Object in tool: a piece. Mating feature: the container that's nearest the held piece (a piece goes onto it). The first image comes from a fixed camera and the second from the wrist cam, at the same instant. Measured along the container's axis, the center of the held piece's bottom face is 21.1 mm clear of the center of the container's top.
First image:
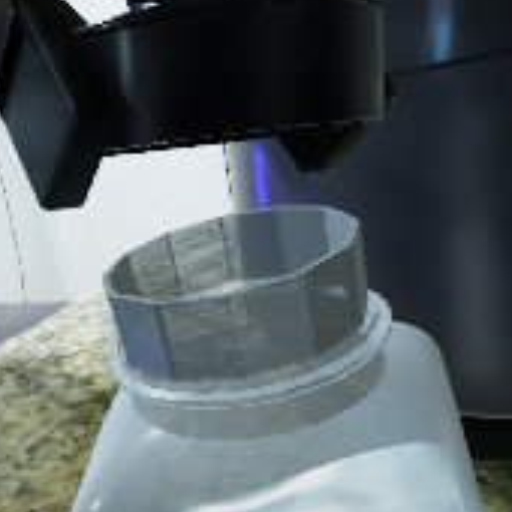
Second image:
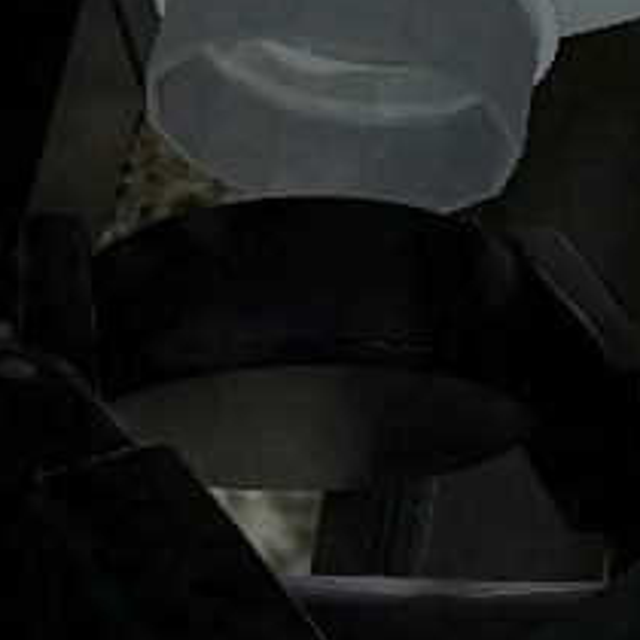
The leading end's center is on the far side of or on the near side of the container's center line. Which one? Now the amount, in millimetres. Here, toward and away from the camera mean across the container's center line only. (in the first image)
2.4 mm to the near side
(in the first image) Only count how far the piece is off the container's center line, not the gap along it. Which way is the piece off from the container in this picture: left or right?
right
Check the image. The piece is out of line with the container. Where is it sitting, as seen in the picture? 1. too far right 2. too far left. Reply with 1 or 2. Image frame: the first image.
1
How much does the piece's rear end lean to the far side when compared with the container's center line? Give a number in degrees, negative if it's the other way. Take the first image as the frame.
10.8
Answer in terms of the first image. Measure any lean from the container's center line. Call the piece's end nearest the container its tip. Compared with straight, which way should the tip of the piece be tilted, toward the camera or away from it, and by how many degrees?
Away from the camera, 10.8°
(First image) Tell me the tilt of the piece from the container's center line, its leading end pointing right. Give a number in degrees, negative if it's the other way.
-8.5
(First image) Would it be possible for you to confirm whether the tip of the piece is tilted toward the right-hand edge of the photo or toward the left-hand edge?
It is tilted toward the left-hand edge.
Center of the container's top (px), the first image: (222, 249)
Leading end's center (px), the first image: (212, 141)
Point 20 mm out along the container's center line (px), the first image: (201, 148)
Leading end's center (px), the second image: (291, 291)
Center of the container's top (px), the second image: (325, 136)
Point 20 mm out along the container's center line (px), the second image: (296, 275)
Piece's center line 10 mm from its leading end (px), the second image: (296, 366)
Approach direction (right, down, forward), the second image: [0.25, -0.88, 0.40]
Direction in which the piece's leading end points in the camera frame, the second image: [0.02, -0.89, 0.46]
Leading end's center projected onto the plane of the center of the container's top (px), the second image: (321, 146)
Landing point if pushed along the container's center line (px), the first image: (233, 250)
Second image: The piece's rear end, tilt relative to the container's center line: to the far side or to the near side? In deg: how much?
1.9 degrees to the near side
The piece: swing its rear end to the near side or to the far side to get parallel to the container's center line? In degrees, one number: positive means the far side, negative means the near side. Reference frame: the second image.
1.9
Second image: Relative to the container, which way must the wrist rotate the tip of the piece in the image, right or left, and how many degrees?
Right, 13.6 degrees
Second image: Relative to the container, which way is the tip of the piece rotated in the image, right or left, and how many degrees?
Left, 13.6 degrees
